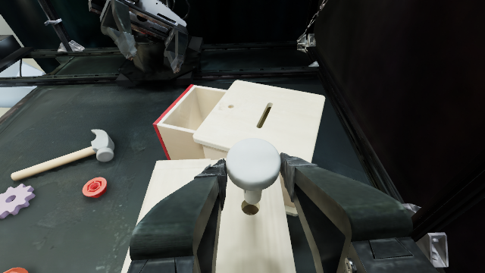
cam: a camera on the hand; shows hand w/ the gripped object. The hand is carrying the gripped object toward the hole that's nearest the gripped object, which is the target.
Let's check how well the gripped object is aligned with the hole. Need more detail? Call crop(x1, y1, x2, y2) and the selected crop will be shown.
crop(200, 120, 300, 220)
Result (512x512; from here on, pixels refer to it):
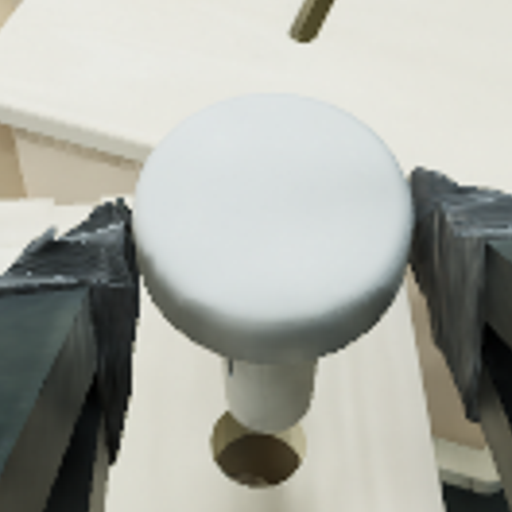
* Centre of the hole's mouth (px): [258, 442]
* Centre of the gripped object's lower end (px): [268, 391]
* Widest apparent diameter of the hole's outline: 96 px
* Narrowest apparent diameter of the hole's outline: 87 px
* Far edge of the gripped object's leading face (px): [268, 350]
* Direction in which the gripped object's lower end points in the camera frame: [0.03, 0.62, 0.78]
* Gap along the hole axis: 21 mm
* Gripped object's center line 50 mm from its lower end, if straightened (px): [270, 180]
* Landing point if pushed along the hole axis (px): [268, 459]
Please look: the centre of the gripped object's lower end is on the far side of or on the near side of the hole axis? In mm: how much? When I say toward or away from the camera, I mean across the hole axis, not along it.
Near side, 3 mm
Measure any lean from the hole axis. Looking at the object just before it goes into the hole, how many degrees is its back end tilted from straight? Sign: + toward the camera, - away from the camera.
+7°
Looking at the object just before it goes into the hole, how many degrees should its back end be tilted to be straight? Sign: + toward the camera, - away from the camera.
-7°
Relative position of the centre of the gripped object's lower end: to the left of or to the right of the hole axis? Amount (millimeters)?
Right, 2 mm
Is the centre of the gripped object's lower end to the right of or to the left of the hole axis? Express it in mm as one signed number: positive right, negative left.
2
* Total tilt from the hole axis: 7°
